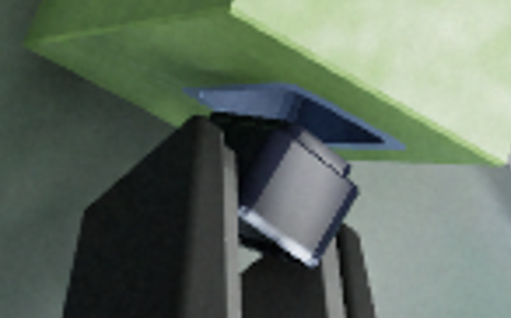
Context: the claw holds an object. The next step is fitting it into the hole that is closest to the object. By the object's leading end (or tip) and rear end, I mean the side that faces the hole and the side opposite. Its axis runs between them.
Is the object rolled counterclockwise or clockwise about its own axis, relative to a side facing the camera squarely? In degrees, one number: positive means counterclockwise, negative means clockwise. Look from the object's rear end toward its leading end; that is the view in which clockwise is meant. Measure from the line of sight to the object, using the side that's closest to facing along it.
-26
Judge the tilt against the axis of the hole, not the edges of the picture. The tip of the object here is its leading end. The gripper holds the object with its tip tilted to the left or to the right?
The tip is tilted to the right.
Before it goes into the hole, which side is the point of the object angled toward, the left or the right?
It's angled toward the right.
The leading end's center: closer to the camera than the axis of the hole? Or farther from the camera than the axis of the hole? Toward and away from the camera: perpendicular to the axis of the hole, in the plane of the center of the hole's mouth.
closer
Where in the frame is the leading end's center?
(279, 137)
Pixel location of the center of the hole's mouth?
(287, 117)
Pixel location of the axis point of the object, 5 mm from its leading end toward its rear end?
(259, 170)
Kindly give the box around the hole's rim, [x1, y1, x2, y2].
[192, 88, 393, 144]
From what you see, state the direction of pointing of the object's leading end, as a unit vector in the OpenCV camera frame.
[0.51, -0.81, 0.28]
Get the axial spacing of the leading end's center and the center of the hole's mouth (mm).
4 mm
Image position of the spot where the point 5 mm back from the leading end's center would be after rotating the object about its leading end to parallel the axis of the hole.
(264, 173)
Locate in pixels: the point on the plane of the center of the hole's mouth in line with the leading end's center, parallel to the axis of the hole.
(291, 108)
